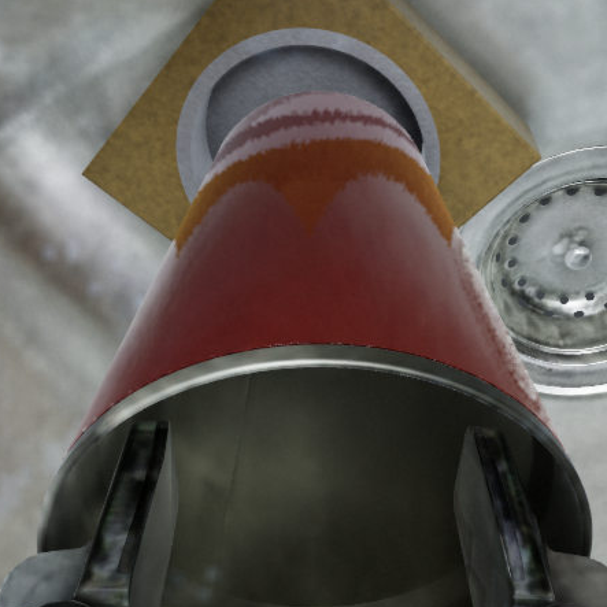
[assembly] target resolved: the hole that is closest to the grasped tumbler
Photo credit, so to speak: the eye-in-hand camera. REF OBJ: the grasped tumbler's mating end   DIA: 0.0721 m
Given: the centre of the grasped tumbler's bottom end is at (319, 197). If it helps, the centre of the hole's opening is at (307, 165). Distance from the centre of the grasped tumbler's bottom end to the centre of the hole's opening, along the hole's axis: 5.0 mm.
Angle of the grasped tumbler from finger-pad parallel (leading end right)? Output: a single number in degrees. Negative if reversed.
0
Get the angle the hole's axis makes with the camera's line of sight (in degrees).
24
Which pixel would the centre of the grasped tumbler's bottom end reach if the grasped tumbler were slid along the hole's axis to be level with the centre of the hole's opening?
(321, 190)
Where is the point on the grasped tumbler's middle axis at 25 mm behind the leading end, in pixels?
(319, 233)
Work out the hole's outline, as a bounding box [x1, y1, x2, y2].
[191, 44, 425, 265]
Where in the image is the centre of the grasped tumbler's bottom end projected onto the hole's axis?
(306, 172)
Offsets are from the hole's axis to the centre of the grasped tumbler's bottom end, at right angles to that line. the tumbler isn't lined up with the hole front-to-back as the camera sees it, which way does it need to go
forward, toward the camera
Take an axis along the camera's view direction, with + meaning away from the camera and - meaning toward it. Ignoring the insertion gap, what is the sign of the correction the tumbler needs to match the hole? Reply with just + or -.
-
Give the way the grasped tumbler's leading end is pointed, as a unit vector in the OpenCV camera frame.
[-0.04, -0.56, 0.83]
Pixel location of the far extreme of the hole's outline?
(287, 263)
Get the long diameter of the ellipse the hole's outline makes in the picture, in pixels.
237
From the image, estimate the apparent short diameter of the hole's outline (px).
217
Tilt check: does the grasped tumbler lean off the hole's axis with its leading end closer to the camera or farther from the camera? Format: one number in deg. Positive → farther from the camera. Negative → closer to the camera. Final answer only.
2
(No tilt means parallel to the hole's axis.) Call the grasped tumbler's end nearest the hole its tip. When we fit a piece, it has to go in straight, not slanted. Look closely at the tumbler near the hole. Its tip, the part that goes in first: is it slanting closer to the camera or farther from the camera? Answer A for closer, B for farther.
B
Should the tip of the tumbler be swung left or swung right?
It should be swung right.
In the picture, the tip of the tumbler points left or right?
left
